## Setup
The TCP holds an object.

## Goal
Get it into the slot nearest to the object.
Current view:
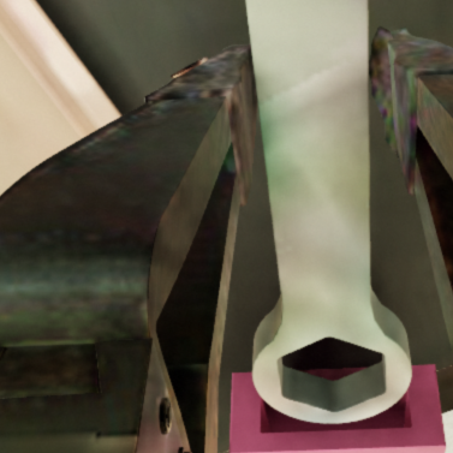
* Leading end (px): (334, 407)
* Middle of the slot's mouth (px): (334, 410)
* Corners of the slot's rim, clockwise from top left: (260, 393), (407, 387), (412, 427), (260, 433)
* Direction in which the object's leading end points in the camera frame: [0.07, 0.80, 0.60]
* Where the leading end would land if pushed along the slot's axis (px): (334, 410)
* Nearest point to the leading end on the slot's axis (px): (334, 407)
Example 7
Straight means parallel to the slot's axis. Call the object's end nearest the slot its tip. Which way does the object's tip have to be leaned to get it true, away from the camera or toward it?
Away
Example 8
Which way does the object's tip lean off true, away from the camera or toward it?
Toward
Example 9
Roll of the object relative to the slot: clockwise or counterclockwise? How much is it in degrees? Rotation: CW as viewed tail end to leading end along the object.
Counterclockwise, 0.2°
